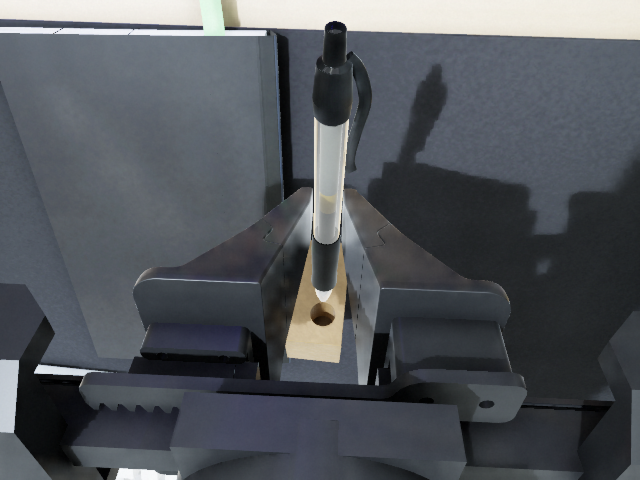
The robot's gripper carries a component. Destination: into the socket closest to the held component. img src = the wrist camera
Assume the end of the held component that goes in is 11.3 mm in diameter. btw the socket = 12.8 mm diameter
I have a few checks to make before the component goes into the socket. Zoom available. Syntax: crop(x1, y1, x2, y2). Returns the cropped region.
crop(260, 250, 370, 360)
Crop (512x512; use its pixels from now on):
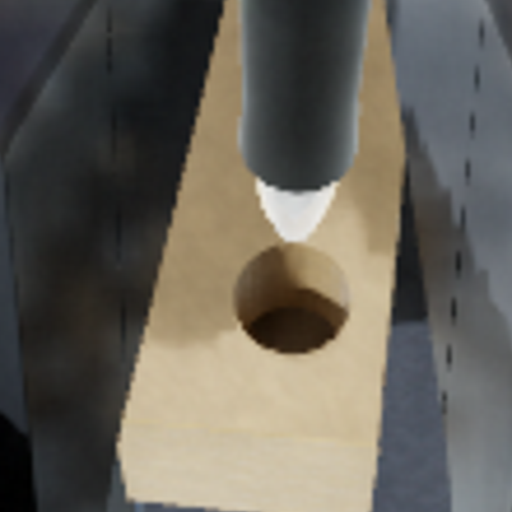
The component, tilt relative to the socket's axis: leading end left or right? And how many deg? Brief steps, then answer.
Leading end at (294, 225)
30 mm back along its center line: (301, 77)
If it were straight, that would be at (296, 101)
The difference has a component of 3.6 px right
At about 11.03 px/mm, that's 3.6 / 11.03 = 0.3 mm
Its back end leans asin(0.3 / 30) = 1° that way, so its leading end points left
Answer: left, 1°
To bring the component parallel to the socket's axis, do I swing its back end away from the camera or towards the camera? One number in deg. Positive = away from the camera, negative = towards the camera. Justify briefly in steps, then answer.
Leading end at (294, 225)
30 mm back along its center line: (301, 77)
If it were straight, that would be at (296, 101)
The difference has a component of 24.7 px away from the camera
At about 10.0 px/mm, that's 24.7 / 10.0 = 2.5 mm
Its back end leans asin(2.5 / 30) = 5° that way, so its leading end points towards the camera
Answer: -5
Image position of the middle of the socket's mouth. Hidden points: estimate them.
(292, 298)
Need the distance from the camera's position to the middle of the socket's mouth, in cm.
25.9 cm
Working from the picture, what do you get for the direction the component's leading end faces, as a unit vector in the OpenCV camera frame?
[-0.02, 0.55, 0.84]
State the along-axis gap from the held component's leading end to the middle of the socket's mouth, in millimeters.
21.2 mm
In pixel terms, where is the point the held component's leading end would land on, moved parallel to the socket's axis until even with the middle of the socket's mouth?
(292, 298)
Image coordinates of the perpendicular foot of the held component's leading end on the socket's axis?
(293, 226)
